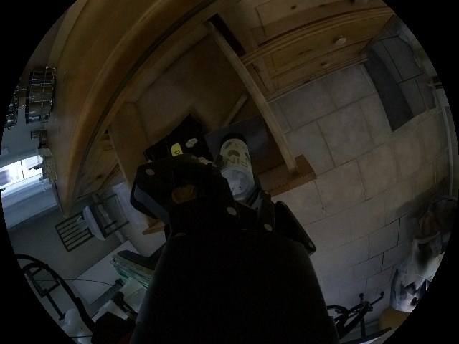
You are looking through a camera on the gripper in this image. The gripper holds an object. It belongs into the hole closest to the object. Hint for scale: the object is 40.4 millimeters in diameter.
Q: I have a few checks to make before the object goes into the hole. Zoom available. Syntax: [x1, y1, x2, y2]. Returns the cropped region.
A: [190, 100, 290, 200]
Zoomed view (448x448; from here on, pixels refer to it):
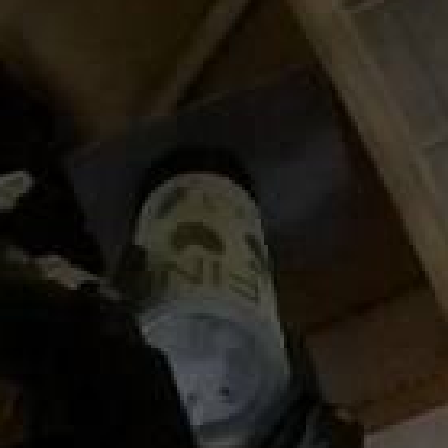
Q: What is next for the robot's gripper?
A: Swing the object's tail end 3° to the right and 8° toward the top of the picture, pivoting on its leading end. Move the object 2.8 mm toward the top of the picture. Then push it straight in.
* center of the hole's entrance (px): (195, 208)
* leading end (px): (199, 228)
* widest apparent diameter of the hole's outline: 126 px
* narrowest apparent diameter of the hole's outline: 122 px
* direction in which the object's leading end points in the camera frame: [0.03, -0.48, 0.88]
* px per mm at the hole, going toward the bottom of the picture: 2.7
